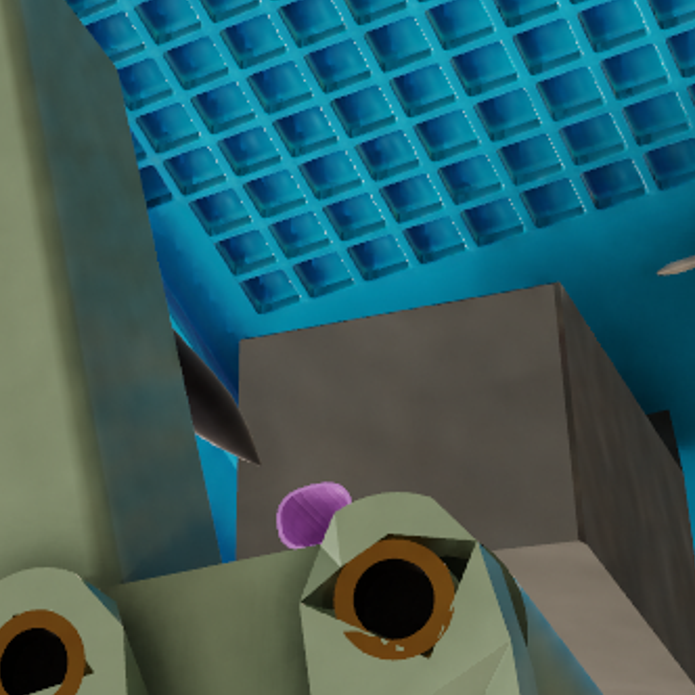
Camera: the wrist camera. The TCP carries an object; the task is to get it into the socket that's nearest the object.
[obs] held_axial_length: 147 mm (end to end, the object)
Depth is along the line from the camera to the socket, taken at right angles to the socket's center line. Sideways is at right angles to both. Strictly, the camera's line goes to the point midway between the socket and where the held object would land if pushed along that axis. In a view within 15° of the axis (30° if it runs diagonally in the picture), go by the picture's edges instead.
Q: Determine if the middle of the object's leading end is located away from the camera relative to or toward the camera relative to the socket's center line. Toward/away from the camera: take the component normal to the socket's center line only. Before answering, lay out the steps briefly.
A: Leading end at (259, 463), socket at (314, 515)
Gap along the axis ≈ 19.4 mm
Pushed straight in, it lands at (326, 532)
Its miss has a component of 20.5 px toward the camera
Scale that way ≈ 7.41 px/mm
Offset = 20.5 / 7.41 = 2.8 mm
Answer: Toward
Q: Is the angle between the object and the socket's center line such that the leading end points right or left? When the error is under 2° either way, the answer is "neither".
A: neither
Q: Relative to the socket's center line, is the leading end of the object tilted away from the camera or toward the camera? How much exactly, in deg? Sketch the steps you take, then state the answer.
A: If it were straight, the object would be seen about 35° from end-on
It's seen about 28° from end-on
Its rear end leans 35 - 28 = 7° toward the camera, so its leading end points away from the camera
Answer: Away, 7°
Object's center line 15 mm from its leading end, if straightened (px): (201, 404)
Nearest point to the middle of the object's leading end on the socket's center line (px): (246, 446)
